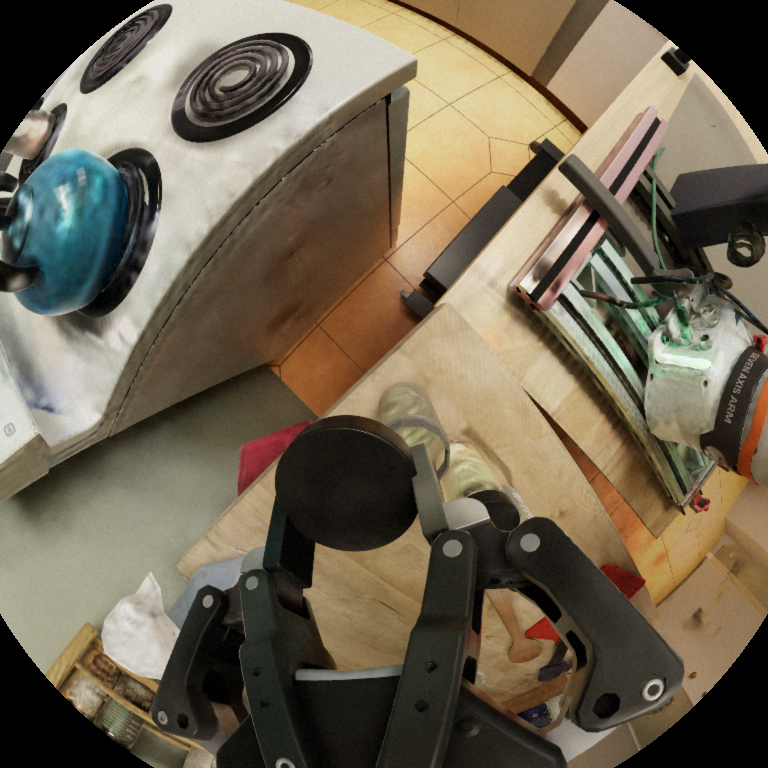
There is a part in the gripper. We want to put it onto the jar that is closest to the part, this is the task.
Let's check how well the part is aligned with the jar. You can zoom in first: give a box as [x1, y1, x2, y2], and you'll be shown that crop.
[210, 300, 510, 600]
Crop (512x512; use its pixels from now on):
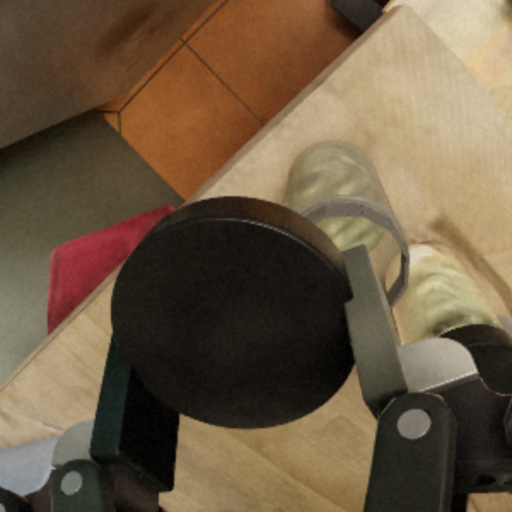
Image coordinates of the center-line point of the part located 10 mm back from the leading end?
(232, 330)
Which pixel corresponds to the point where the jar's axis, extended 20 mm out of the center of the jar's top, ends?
(348, 304)
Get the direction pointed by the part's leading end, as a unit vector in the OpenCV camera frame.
[0.04, -0.20, 0.98]
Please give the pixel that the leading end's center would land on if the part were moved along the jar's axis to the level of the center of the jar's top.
(262, 215)
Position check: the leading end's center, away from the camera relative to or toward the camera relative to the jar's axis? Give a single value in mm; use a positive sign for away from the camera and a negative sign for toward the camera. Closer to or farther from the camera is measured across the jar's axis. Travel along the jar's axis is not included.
-19.9
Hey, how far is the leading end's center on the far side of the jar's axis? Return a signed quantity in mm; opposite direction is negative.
-19.9
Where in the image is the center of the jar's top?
(344, 274)
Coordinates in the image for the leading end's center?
(239, 306)
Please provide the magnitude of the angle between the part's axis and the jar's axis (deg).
2
